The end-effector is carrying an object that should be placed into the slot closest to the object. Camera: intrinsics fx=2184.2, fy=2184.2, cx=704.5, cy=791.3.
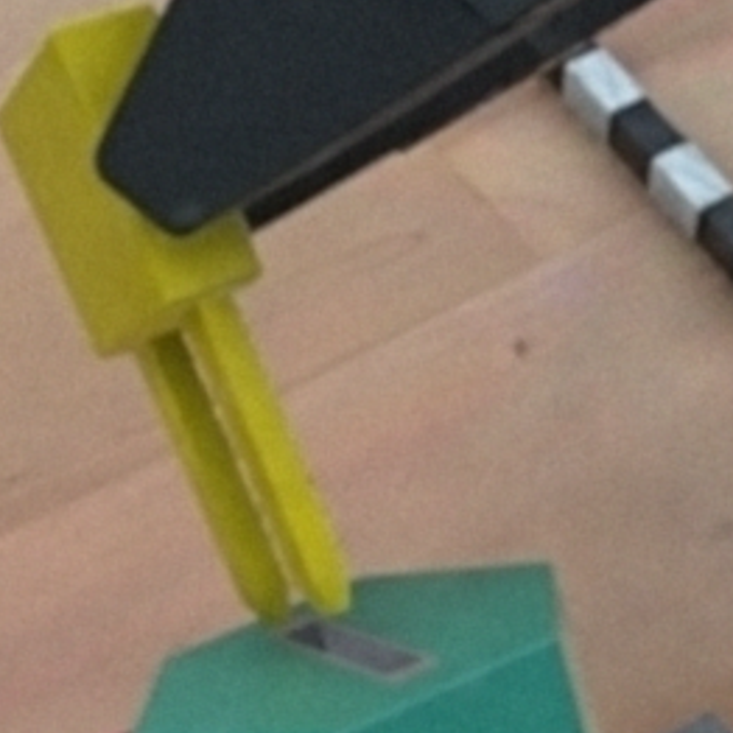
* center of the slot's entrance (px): (349, 646)
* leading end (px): (306, 618)
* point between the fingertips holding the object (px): (135, 234)
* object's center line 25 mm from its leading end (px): (211, 395)
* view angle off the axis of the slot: 73 degrees
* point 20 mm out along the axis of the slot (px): (292, 469)
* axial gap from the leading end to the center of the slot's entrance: 4.3 mm
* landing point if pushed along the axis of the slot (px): (318, 655)

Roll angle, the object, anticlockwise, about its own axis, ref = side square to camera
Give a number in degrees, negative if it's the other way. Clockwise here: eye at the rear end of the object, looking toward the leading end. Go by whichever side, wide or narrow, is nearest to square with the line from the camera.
18

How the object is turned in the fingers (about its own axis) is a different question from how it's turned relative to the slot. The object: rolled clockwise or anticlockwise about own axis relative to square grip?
anticlockwise

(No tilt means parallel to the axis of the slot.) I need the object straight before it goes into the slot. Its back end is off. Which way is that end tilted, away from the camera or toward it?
Away from the camera.

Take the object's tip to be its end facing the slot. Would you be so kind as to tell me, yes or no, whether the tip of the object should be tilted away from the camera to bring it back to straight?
Yes
